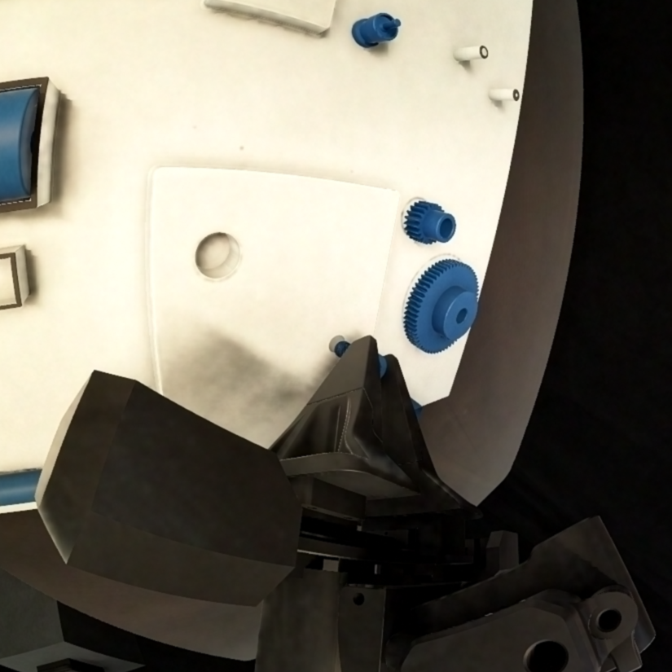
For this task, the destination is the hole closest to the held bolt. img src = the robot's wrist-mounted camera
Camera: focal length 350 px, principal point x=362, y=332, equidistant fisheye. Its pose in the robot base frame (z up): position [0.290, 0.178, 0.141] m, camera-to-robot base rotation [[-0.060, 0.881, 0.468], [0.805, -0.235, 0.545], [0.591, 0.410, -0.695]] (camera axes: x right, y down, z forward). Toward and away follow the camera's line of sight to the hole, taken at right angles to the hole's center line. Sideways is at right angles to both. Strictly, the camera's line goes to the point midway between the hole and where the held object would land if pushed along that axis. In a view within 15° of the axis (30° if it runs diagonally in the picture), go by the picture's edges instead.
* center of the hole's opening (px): x=337, y=344
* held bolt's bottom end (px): x=341, y=348
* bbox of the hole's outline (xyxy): [329, 335, 344, 352]
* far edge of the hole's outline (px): x=342, y=348
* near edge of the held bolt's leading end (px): x=336, y=344
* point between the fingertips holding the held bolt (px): x=371, y=348
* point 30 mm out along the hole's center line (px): x=375, y=374
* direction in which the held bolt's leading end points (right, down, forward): [-0.54, -0.27, 0.80]
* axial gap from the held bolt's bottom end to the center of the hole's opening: 1.1 mm
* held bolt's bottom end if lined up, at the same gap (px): x=338, y=345
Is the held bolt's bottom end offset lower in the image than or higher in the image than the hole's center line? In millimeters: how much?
lower, 0.3 mm
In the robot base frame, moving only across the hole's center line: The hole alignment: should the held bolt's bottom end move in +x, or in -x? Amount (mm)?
-x, 2.7 mm
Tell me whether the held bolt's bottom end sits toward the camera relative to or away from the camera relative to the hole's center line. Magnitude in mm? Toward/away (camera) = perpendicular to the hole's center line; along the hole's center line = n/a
away, 3.3 mm
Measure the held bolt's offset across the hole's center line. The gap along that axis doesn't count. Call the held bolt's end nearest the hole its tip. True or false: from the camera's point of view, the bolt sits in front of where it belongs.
False
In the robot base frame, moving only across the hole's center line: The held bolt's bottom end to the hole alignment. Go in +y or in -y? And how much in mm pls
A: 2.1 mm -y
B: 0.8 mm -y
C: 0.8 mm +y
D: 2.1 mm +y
A
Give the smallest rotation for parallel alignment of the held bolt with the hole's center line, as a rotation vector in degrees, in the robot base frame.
[-4, 10, 0]
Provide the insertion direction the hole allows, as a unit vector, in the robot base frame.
[0.00, 0.00, -1.00]
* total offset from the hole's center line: 3.4 mm
